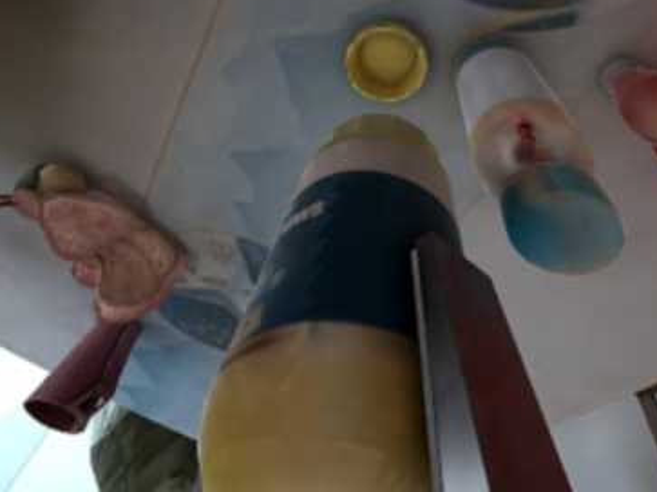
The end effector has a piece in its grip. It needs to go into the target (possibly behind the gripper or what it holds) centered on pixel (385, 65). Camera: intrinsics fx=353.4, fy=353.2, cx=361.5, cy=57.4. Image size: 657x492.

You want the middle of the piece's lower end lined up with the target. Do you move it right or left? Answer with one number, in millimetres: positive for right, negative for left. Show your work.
Leading end at (379, 163), target at (385, 65)
Gap along the axis ≈ 107.0 mm
Pushed straight in, it lands at (392, 66)
Its miss has a component of 7.5 px right
Scale that way ≈ 1.36 px/mm
Offset = 7.5 / 1.36 = 5.5 mm
=> -5.5
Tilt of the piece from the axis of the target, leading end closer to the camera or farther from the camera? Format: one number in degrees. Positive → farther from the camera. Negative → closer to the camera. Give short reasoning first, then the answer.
If it were straight, the piece would be seen about 40° from end-on
It's seen about 37° from end-on
Its back end leans 40 - 37 = 3° closer to the camera, so its leading end points farther from the camera
=> 3
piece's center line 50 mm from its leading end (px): (368, 257)
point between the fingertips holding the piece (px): (354, 308)
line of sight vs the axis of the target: 25°
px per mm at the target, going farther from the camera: 1.2
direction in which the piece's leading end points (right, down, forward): [0.12, -0.35, 0.93]
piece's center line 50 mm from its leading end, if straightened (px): (365, 263)
